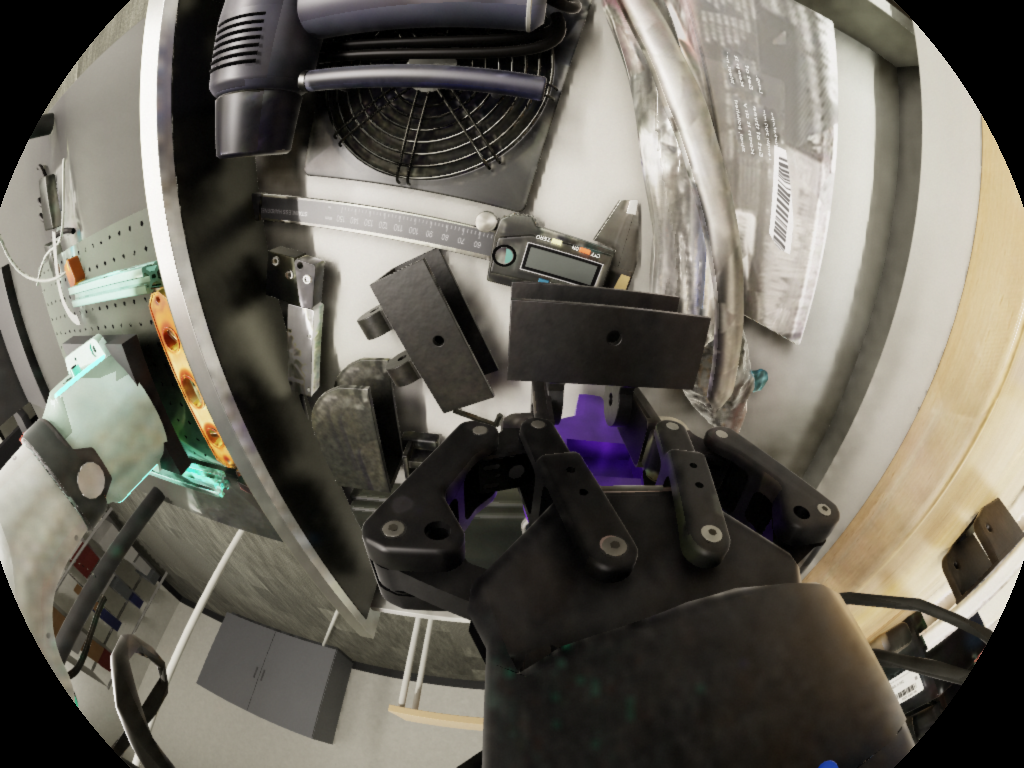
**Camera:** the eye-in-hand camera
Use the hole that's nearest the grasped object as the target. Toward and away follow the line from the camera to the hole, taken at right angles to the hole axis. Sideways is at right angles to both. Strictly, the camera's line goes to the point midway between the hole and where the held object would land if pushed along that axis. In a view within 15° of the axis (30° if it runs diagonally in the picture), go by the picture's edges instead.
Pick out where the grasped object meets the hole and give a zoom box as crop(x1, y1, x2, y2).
crop(410, 230, 730, 550)
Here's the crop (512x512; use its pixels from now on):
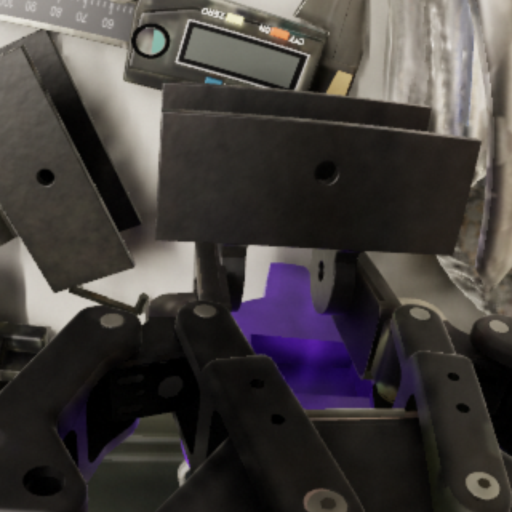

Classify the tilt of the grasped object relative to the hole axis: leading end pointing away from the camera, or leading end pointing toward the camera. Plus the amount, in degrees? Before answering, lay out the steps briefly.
If it were straight, the grasped object would be seen about 55° from end-on
It's seen about 58° from end-on
Its back end leans 58 - 55 = 3° away from the camera, so its leading end points toward the camera
So: 3° toward

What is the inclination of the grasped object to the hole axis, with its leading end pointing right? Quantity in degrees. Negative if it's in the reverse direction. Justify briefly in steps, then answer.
Leading end at (274, 306)
50 mm back along its center line: (301, 135)
If it were straight, that would be at (314, 141)
The difference has a component of 14.4 px left
At about 4.06 px/mm, that's 14.4 / 4.06 = 3.5 mm
Its back end leans asin(3.5 / 50) = 4° that way, so its leading end points right
So: 4

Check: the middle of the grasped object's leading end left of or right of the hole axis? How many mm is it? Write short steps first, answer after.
Leading end at (274, 306), hole at (312, 365)
Gap along the axis ≈ 22.5 mm
Pushed straight in, it lands at (258, 365)
Its miss has a component of 51.0 px left
Scale that way ≈ 3.22 px/mm
Offset = 51.0 / 3.22 = 15.8 mm
So: 15.8 mm left

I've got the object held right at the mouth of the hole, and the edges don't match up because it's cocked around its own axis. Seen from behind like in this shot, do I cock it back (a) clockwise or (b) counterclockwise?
a

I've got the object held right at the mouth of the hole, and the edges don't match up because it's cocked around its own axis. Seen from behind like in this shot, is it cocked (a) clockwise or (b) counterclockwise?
b

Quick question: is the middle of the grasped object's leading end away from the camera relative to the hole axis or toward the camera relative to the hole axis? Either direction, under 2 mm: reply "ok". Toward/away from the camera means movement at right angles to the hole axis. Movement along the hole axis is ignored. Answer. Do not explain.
Toward

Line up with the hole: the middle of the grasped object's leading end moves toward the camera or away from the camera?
Away

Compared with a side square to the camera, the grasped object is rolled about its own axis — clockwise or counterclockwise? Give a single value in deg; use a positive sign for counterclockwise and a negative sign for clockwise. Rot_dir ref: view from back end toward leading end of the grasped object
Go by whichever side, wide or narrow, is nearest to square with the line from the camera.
14
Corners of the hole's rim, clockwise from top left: (250, 333), (359, 343), (376, 398), (256, 390)
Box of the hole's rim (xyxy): [250, 333, 376, 398]
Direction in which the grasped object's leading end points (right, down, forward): [-0.06, 0.89, 0.45]
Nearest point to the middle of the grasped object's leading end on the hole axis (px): (331, 308)
